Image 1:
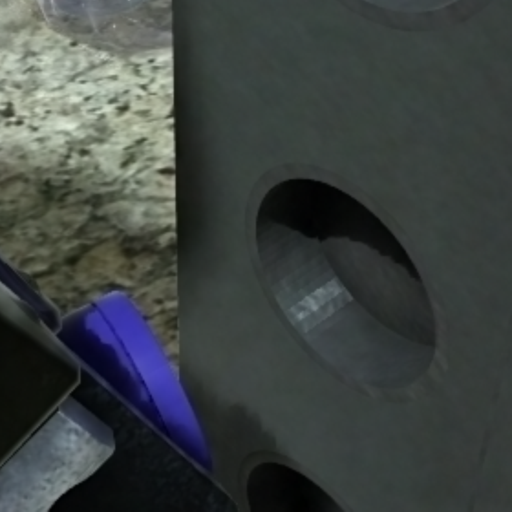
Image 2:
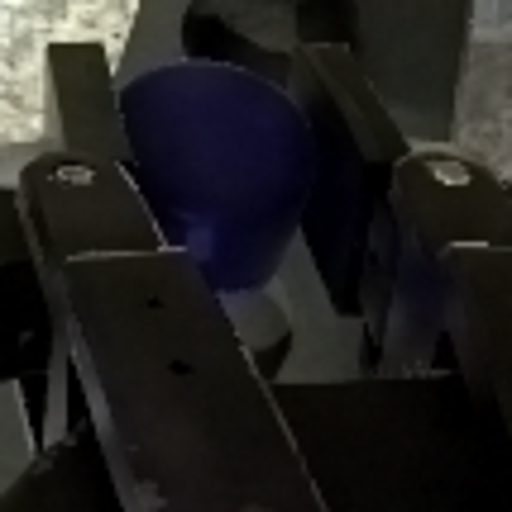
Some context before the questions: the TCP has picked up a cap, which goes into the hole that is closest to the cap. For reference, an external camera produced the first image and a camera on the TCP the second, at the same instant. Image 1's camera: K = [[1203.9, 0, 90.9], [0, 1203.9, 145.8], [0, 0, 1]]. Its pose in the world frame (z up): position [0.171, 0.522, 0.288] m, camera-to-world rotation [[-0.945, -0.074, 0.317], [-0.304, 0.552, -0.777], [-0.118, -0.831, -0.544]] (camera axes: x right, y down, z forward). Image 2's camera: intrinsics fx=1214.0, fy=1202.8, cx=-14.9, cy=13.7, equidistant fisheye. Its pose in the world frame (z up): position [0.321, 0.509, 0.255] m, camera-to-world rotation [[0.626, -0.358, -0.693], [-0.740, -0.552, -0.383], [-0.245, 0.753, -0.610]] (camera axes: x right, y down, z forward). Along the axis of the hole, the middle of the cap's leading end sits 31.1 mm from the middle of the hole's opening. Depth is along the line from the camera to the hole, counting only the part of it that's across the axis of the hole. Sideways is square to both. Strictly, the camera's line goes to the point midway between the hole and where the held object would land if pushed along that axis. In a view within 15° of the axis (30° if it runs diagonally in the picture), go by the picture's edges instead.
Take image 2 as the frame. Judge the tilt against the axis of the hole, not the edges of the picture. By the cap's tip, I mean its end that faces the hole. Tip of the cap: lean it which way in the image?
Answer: Right
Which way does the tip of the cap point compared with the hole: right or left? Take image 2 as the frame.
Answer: Left
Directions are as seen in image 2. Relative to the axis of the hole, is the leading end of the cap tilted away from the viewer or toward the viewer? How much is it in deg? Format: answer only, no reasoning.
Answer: 2° toward
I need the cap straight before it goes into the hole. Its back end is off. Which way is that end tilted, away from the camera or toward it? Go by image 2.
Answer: Away from the camera.
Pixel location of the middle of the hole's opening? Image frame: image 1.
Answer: (339, 284)
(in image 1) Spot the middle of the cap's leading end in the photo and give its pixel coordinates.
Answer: (163, 385)
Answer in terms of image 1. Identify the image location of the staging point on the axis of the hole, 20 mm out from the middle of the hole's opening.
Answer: (242, 352)
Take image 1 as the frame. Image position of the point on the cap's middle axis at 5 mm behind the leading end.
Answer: (131, 401)
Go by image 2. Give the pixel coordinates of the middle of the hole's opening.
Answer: (185, 329)
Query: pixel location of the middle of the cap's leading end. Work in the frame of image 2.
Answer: (187, 224)
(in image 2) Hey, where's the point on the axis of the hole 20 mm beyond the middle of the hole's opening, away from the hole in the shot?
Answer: (167, 269)
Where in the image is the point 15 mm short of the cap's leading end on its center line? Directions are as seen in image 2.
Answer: (206, 155)
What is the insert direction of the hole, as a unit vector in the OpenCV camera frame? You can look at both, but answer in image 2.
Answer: [0.27, 0.66, 0.70]
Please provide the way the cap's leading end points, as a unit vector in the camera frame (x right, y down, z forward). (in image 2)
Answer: [-0.04, 0.73, 0.68]
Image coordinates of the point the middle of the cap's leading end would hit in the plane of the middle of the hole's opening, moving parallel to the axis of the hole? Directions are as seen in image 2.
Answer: (213, 322)
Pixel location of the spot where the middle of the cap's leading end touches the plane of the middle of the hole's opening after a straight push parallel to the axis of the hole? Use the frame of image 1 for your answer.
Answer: (318, 280)
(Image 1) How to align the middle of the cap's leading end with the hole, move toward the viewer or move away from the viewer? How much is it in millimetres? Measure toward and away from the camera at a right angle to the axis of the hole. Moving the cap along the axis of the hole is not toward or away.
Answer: 3.9 mm toward
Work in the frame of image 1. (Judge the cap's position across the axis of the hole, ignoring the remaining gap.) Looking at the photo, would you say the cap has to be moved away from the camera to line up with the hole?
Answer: No
